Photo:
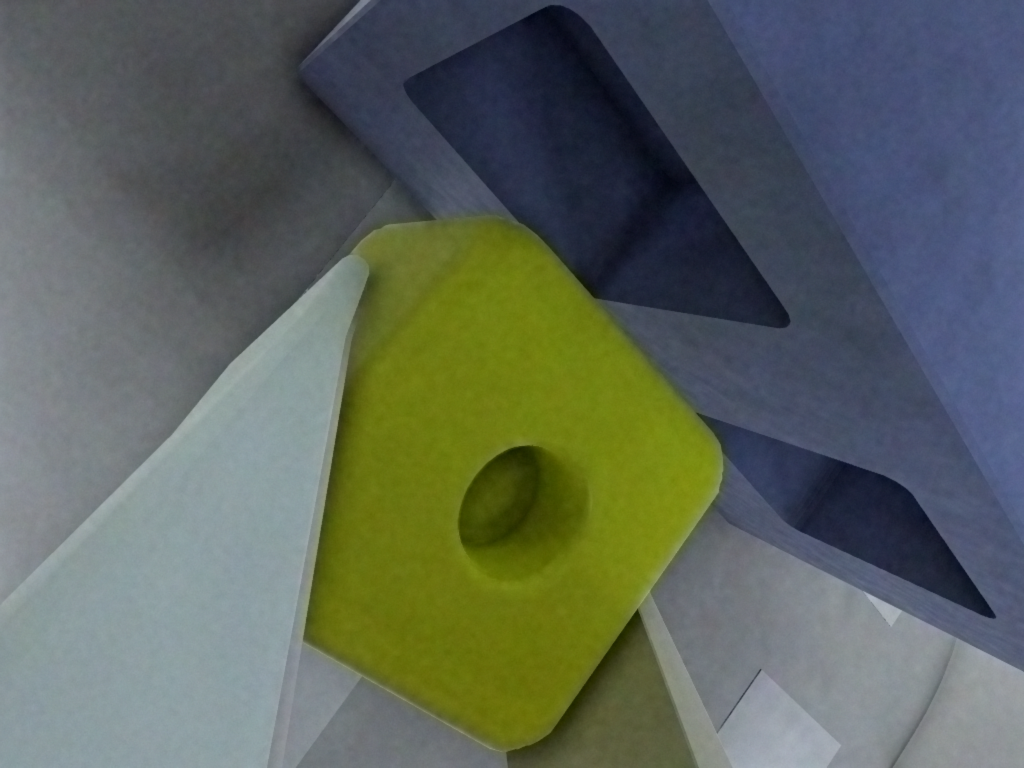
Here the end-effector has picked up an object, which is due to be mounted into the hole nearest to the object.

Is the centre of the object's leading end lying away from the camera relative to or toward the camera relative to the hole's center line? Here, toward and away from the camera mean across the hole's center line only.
away

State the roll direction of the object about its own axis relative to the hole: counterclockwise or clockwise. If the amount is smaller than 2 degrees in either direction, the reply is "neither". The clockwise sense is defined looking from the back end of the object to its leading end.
neither

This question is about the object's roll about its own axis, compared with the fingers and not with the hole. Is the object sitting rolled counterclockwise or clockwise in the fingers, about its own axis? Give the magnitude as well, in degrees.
0 degrees

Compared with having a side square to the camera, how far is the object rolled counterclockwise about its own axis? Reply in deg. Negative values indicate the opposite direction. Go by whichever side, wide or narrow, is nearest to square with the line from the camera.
-27

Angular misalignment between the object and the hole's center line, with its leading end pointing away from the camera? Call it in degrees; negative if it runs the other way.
+1

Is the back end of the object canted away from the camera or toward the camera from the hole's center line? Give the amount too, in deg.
1 degree toward
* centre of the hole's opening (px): [579, 196]
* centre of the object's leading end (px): [547, 327]
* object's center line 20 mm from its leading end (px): [427, 479]
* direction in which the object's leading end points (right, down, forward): [0.61, -0.77, 0.17]
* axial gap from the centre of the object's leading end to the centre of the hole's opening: 11.8 mm
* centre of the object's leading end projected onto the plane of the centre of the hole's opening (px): [614, 244]
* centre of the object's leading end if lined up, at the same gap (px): [508, 283]
